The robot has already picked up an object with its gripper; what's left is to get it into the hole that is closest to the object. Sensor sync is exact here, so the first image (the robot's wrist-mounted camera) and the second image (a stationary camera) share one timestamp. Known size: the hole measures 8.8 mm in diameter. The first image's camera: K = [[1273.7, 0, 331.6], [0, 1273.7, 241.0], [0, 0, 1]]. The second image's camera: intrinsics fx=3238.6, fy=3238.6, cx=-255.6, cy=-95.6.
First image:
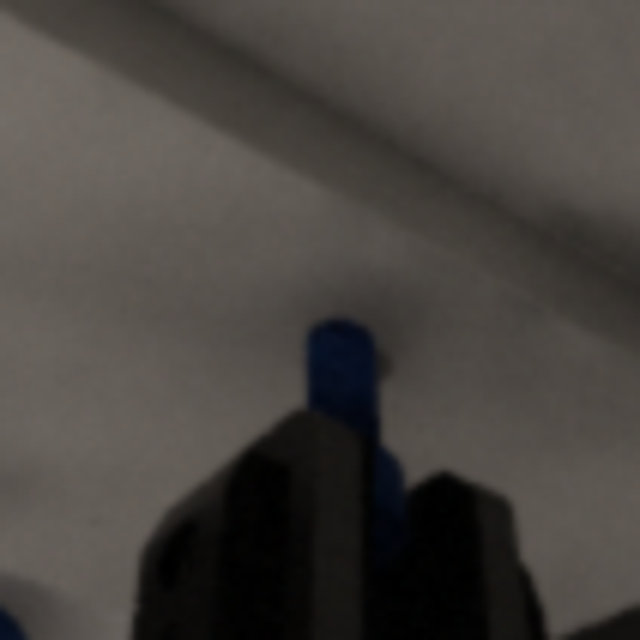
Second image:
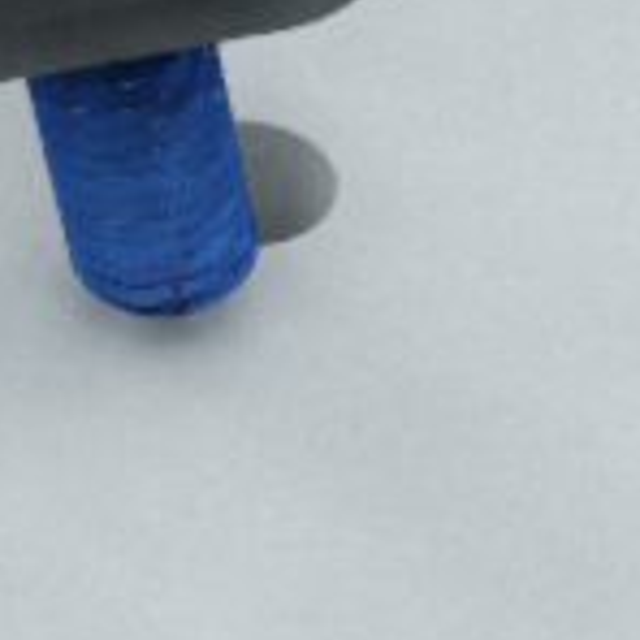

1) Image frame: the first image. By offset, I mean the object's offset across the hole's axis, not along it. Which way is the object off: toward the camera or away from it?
Toward the camera, 7 mm.

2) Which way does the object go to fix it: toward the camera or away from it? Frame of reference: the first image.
Away from the camera, 7 mm.

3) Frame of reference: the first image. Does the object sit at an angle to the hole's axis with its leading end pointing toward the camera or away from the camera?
away

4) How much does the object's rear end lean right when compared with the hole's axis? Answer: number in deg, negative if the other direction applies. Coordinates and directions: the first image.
4

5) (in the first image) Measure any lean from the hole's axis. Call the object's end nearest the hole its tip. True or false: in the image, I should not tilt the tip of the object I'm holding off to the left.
True
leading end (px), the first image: (339, 340)
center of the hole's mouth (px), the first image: (357, 366)
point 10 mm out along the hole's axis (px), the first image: (354, 436)
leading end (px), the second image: (165, 253)
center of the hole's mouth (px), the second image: (236, 179)
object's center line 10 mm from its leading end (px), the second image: (125, 88)
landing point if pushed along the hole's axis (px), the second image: (165, 282)
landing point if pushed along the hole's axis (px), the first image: (340, 329)

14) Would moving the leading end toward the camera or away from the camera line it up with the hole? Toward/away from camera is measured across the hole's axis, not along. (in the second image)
away

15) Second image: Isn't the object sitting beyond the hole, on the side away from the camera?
No

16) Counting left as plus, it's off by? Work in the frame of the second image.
3 mm

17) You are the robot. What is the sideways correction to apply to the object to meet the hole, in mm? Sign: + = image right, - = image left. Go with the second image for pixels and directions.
+3 mm
